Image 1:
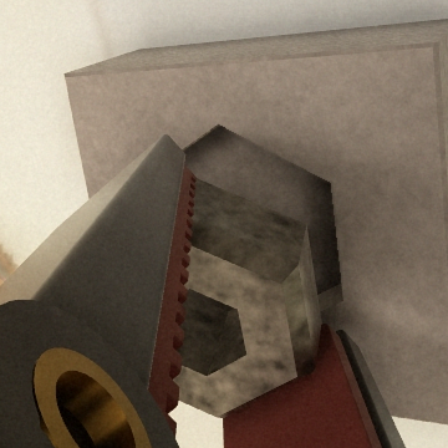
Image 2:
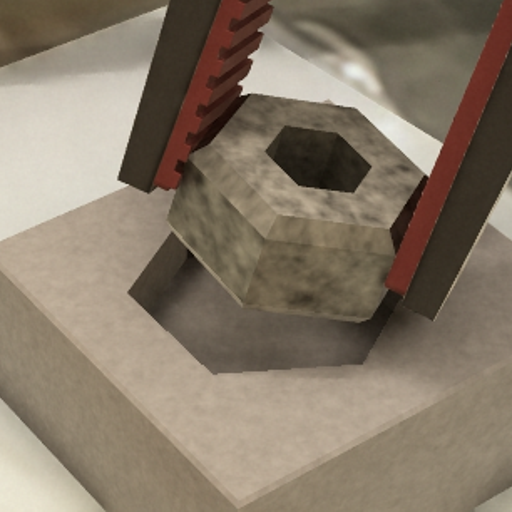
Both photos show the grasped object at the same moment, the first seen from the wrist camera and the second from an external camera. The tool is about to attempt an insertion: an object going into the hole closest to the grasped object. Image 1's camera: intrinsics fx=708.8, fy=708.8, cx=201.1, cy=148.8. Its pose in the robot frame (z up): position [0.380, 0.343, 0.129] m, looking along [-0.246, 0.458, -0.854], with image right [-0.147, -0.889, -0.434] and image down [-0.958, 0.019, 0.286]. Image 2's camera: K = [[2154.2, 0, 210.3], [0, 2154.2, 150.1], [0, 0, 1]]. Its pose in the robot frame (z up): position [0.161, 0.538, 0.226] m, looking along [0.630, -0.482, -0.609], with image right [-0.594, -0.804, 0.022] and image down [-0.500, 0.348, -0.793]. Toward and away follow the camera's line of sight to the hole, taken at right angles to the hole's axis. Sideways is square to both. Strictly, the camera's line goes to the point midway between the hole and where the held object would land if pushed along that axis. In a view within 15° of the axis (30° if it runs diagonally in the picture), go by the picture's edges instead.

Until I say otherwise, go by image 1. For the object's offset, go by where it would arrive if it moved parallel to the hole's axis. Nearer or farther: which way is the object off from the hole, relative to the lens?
Farther
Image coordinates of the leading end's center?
[220, 272]
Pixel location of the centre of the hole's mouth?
[234, 238]
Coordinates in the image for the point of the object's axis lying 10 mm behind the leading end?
[205, 309]
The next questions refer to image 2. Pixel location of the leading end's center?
[286, 247]
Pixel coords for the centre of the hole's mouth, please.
[271, 283]
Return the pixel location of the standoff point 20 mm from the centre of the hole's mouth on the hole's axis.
[277, 170]
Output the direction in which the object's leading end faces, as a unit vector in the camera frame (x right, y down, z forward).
[-0.25, 0.78, 0.57]
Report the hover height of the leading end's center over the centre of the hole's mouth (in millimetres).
7.9
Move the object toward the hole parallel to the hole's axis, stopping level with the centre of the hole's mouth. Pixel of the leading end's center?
[284, 291]
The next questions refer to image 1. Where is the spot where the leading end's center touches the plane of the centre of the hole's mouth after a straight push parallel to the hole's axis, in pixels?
[239, 251]
